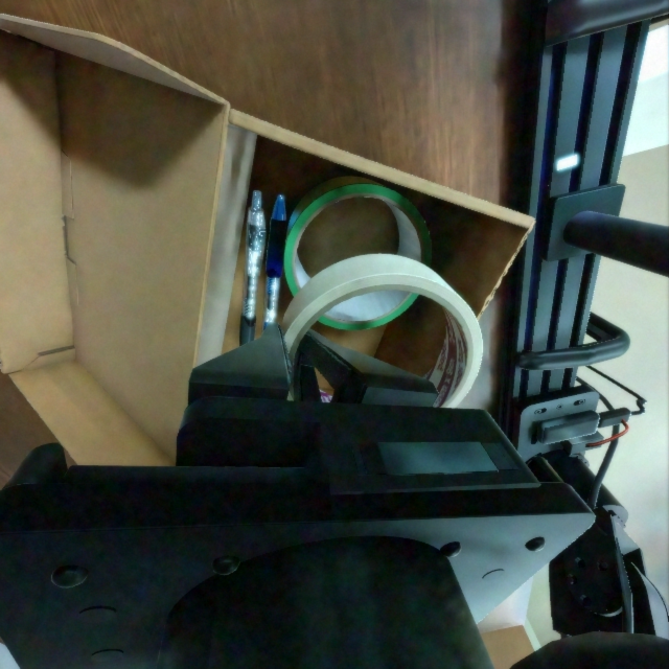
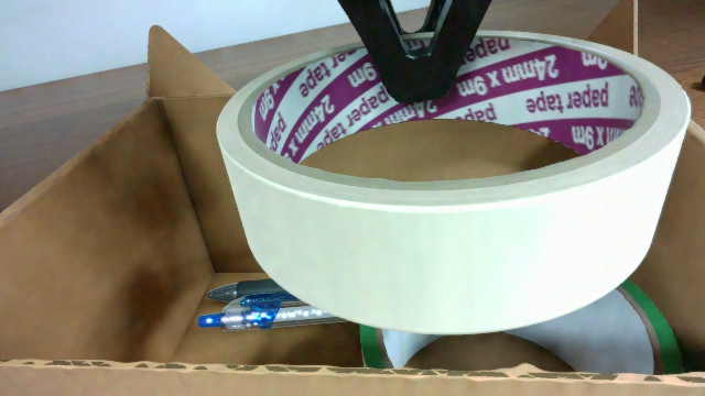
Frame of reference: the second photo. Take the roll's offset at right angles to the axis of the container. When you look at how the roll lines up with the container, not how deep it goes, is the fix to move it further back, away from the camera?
Yes
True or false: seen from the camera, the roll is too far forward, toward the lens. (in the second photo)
True
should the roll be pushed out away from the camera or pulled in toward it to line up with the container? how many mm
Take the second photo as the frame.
pushed out away from the camera, 16.6 mm
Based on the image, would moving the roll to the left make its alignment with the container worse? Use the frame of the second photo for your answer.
No
